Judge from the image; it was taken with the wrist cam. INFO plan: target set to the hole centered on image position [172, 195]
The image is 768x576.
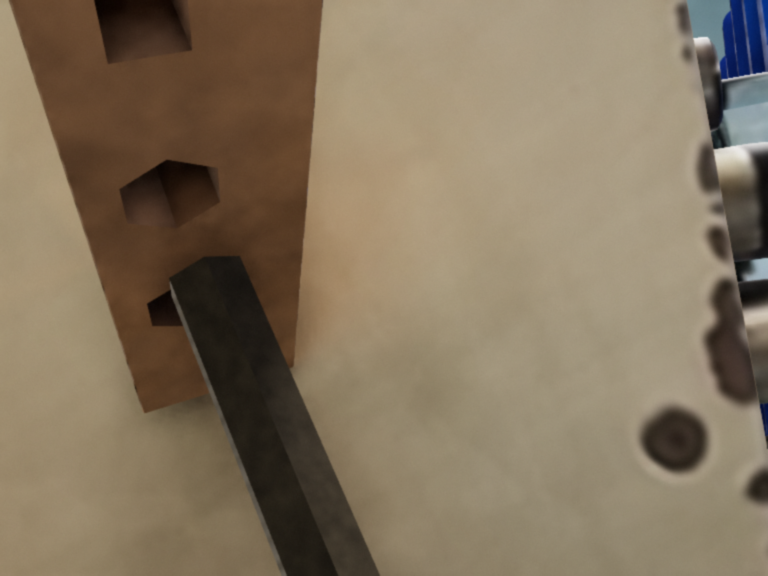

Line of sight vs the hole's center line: 51°
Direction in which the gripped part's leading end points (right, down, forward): [-0.43, -0.84, 0.34]
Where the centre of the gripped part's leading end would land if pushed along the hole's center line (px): (192, 239)
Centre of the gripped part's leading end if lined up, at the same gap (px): (185, 235)
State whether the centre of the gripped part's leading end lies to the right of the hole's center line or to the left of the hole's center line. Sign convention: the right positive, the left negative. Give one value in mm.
0.5
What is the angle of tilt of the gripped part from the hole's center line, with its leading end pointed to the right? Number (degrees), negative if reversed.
-3
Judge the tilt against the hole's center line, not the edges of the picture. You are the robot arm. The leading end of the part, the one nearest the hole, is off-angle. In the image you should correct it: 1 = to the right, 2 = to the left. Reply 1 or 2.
1
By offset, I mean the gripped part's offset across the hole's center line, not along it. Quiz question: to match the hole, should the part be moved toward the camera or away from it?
Toward it
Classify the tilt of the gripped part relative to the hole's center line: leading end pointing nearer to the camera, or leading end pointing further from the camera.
Nearer
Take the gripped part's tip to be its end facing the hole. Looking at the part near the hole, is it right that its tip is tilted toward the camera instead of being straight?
Yes
